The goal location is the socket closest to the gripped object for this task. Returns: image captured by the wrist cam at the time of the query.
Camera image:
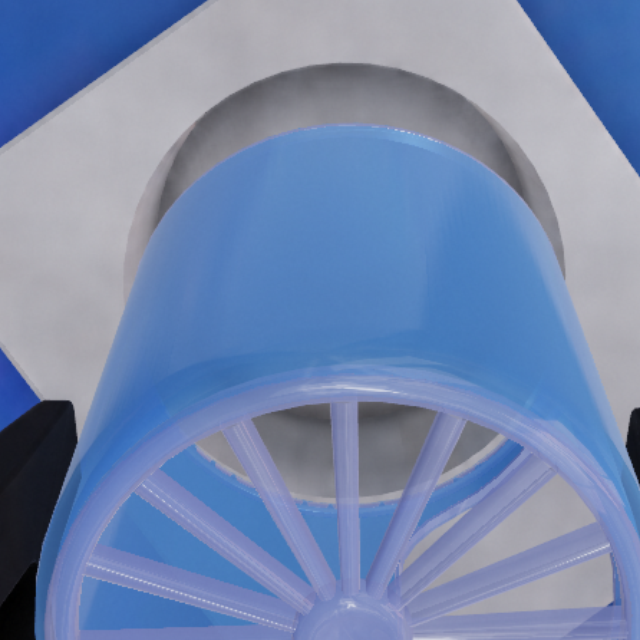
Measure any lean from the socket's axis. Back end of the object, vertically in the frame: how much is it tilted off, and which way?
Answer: 13°, down
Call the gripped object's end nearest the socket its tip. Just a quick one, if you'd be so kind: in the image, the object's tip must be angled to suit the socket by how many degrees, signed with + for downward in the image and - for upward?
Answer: +13°
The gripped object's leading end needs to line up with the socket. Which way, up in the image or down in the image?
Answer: Up
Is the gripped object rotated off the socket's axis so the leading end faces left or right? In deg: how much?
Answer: Right, 1°
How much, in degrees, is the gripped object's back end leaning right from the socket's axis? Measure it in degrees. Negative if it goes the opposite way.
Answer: -1
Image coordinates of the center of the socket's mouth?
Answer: [346, 283]
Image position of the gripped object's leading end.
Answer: [350, 328]
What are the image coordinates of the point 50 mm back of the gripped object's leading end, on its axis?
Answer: [352, 606]
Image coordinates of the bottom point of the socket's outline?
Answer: [347, 498]
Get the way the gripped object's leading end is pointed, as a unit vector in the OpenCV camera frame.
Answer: [-0.04, -0.30, 0.95]
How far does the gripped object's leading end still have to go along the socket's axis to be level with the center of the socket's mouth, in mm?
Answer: Unclear when looking along the axis: roughly 8 to 25 mm. A look from the side would help.
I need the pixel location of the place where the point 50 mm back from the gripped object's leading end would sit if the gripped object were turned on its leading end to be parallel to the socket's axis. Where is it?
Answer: [360, 488]
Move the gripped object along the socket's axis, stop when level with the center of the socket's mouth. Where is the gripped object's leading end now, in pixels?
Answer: [348, 304]
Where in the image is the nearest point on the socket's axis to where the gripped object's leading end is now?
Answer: [347, 305]
